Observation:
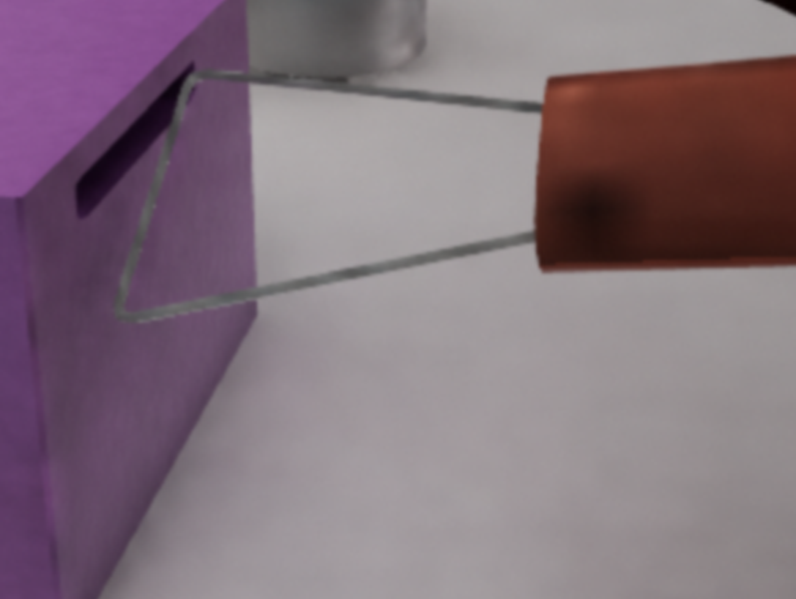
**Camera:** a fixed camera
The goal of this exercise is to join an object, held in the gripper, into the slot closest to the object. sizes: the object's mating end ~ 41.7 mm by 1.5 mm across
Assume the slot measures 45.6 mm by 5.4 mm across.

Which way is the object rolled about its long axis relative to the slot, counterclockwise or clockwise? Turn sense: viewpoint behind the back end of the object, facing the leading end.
counterclockwise

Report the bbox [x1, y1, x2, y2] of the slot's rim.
[74, 58, 196, 227]

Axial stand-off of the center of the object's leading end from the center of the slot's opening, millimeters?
2 mm

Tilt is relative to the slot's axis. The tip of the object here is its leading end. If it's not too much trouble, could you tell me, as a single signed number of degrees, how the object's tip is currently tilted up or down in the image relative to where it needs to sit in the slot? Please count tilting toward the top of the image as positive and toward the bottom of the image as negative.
-7°

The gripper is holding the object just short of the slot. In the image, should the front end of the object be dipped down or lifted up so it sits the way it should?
up

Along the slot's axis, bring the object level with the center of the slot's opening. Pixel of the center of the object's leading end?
[132, 186]

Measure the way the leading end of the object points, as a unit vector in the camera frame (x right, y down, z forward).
[-0.90, 0.07, 0.42]

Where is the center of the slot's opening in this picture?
[142, 134]

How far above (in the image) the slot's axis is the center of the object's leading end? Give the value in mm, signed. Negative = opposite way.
-7

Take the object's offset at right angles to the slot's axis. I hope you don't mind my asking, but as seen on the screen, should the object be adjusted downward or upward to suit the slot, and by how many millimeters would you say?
Upward, 7 mm

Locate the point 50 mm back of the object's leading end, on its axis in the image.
[559, 165]

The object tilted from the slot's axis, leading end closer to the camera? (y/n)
no

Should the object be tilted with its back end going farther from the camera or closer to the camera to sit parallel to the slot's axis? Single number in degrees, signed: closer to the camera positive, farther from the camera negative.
-6
